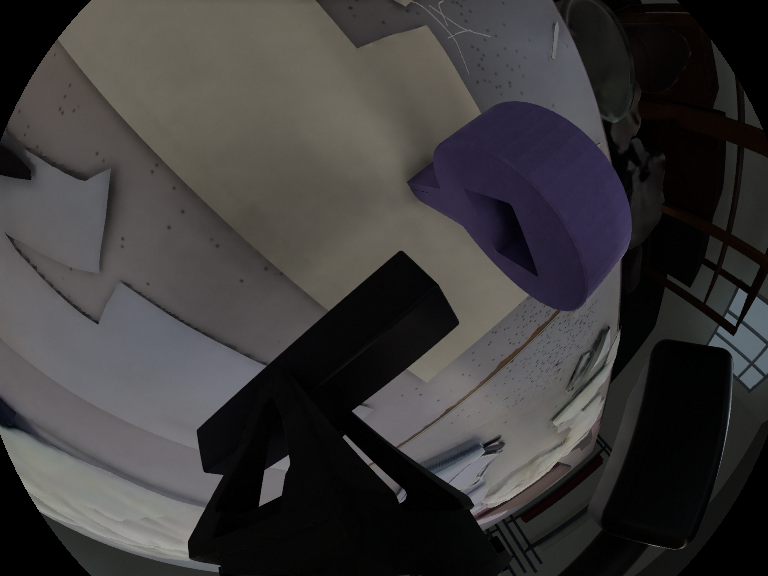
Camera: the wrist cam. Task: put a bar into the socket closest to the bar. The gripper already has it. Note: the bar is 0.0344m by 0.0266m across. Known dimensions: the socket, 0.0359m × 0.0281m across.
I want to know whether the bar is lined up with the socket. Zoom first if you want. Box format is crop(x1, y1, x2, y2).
crop(210, 20, 670, 480)
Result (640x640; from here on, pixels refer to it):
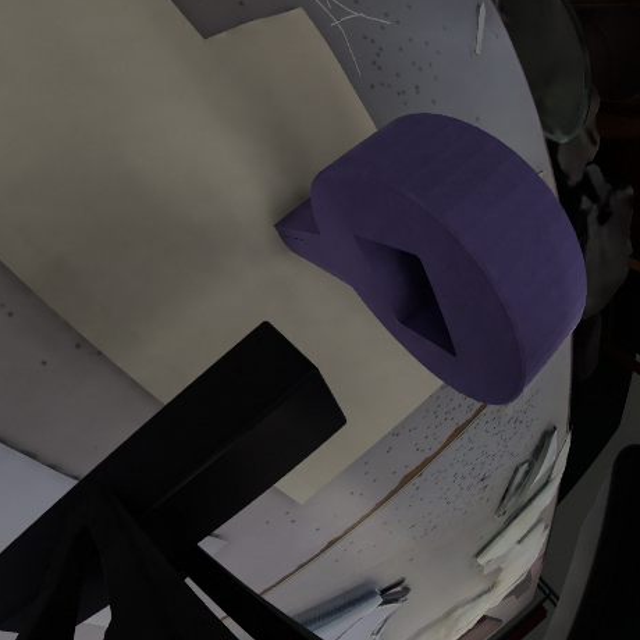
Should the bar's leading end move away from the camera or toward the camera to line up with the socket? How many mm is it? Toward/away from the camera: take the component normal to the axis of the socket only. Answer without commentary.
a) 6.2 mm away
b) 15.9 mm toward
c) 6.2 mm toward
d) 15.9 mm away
b
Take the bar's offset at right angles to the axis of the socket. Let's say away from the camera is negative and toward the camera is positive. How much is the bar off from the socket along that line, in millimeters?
-15.9 mm
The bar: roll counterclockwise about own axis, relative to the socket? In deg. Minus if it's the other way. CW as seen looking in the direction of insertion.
-15.1
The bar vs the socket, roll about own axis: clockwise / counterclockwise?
Clockwise
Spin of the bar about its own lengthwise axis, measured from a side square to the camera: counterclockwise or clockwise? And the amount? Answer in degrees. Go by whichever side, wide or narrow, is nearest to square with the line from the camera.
Counterclockwise, 35.5°
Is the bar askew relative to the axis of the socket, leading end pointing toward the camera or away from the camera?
Away
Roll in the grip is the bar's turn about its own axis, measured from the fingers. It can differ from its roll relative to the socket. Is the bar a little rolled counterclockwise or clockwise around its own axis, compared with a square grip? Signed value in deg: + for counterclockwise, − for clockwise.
-13.1
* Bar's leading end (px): (310, 372)
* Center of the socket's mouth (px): (407, 295)
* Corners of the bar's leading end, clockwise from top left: (264, 316), (319, 368), (349, 422), (303, 374)
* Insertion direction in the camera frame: [0.76, -0.65, -0.08]
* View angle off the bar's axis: 83.6°
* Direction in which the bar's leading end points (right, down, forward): [0.76, -0.65, -0.02]
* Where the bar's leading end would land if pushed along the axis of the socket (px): (389, 302)
